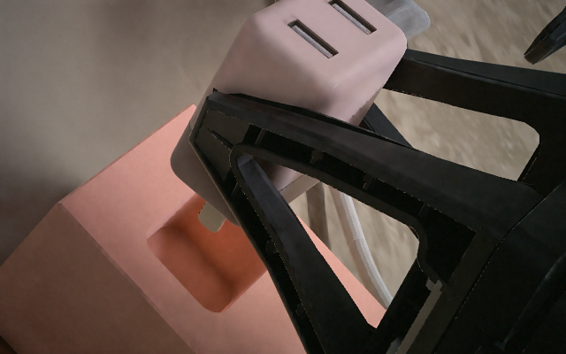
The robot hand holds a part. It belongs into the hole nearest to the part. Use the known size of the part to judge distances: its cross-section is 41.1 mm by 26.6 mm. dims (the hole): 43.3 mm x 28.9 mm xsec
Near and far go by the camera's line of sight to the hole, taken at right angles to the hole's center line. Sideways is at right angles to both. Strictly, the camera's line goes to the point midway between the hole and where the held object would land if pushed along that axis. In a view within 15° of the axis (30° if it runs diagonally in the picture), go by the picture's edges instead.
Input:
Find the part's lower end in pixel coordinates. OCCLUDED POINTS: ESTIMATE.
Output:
[220, 216]
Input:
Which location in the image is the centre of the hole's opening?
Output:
[219, 239]
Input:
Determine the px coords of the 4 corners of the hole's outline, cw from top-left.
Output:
[137, 236], [223, 165], [295, 242], [215, 320]
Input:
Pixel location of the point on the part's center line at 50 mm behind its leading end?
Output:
[309, 65]
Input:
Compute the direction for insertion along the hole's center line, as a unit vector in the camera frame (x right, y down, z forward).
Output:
[-0.56, 0.54, 0.63]
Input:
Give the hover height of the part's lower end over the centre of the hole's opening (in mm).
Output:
23.6 mm
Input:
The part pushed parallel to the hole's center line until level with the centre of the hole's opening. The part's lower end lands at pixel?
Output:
[170, 265]
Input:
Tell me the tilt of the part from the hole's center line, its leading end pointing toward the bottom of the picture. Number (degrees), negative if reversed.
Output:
12
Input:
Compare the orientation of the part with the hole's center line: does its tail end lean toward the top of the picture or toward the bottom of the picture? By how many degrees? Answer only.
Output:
Up, 12 deg
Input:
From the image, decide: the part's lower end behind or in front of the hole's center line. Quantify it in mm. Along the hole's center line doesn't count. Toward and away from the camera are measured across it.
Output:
In front, 19.8 mm
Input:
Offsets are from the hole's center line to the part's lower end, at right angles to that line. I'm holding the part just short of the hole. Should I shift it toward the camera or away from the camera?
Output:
I should shift it away from the camera.
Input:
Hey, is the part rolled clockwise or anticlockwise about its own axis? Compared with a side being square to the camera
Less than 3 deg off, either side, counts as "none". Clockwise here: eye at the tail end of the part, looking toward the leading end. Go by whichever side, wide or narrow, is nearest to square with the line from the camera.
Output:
Clockwise
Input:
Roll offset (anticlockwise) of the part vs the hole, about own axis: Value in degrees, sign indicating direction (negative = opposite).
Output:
-4
